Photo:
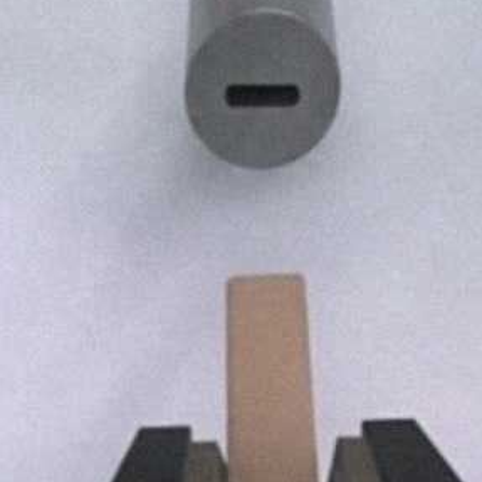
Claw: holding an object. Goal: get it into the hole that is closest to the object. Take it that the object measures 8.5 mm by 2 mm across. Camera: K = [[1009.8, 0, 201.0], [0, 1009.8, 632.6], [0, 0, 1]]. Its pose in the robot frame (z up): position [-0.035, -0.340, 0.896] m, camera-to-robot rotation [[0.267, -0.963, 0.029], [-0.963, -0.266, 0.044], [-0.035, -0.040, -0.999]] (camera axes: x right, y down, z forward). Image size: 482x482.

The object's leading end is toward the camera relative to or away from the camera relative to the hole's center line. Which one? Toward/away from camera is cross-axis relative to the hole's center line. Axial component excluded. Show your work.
Leading end at (265, 279), hole at (262, 95)
Gap along the axis ≈ 29.5 mm
Pushed straight in, it lands at (261, 135)
Its miss has a component of 39.7 px away from the camera
Scale that way ≈ 8.11 px/mm
Offset = 39.7 / 8.11 = 4.9 mm
So: away
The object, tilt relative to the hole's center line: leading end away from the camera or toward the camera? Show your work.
Leading end at (265, 279)
20 mm back along its center line: (270, 412)
If it were straight, that would be at (268, 404)
The difference has a component of 8.0 px away from the camera
At about 7.88 px/mm, that's 8.0 / 7.88 = 1.0 mm
Its tail end leans asin(1.0 / 20) = 3° that way, so its leading end points toward the camera
So: toward
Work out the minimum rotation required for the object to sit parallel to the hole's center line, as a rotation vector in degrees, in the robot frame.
[-1, 3, 0]
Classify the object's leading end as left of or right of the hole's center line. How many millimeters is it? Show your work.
Leading end at (265, 279), hole at (262, 95)
Gap along the axis ≈ 29.5 mm
Pushed straight in, it lands at (261, 135)
Its miss has a component of 2.0 px left
Scale that way ≈ 8.15 px/mm
Offset = 2.0 / 8.15 = 0.2 mm
So: 0.2 mm left
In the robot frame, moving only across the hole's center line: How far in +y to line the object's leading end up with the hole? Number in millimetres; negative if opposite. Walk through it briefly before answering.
Move right ≈ 0.2 mm, along [0.29, -0.96, 0.04]
Move away from the camera ≈ -4.9 mm, along [-0.52, -0.19, -0.83]
y: 0.2 × -0.96 + -4.9 × -0.19 = 0.7 mm
So: 0.7
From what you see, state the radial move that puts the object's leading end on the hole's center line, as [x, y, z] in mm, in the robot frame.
[2.6, 0.7, 4.1]
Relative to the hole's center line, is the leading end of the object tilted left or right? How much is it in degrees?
0 deg
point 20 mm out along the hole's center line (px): (265, 187)
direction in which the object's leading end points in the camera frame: [0.01, -0.84, 0.54]
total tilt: 3 deg
